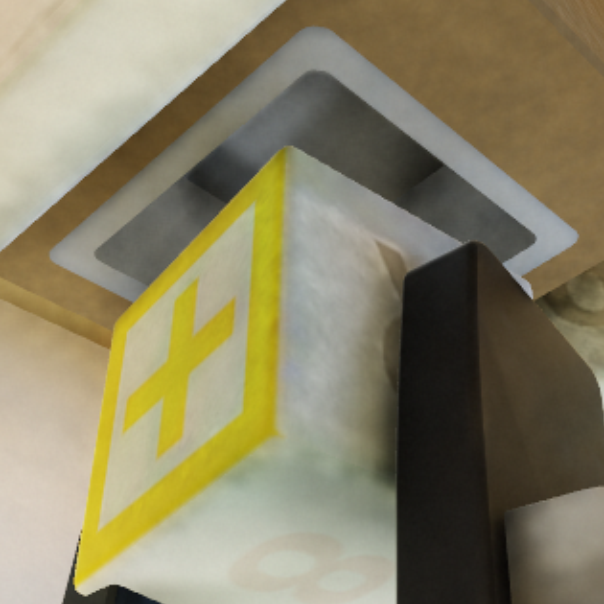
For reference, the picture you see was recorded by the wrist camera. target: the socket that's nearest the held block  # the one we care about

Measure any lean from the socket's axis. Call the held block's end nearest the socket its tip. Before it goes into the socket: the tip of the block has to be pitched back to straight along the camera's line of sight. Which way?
Toward the lens
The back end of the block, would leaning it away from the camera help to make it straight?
Yes
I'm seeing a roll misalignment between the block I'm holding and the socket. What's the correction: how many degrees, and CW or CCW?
7° CW
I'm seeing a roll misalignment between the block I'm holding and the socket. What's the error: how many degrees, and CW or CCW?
7° CCW
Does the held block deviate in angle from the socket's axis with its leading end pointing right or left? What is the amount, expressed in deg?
Right, 2 deg
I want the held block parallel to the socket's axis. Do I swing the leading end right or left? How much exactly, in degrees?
Left, 2 deg
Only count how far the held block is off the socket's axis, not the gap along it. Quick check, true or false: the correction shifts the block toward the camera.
True
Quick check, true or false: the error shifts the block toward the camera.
False
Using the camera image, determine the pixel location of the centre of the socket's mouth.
(319, 247)
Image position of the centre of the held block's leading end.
(321, 299)
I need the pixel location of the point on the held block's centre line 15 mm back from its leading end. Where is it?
(323, 429)
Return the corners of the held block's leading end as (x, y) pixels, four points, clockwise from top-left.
(286, 135), (536, 280), (345, 418), (108, 319)
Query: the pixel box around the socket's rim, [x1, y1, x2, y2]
[86, 63, 543, 376]
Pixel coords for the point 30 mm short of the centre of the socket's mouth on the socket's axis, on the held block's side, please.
(338, 536)
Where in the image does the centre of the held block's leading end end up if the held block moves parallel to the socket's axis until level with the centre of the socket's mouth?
(319, 281)
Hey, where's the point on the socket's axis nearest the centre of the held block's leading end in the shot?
(320, 266)
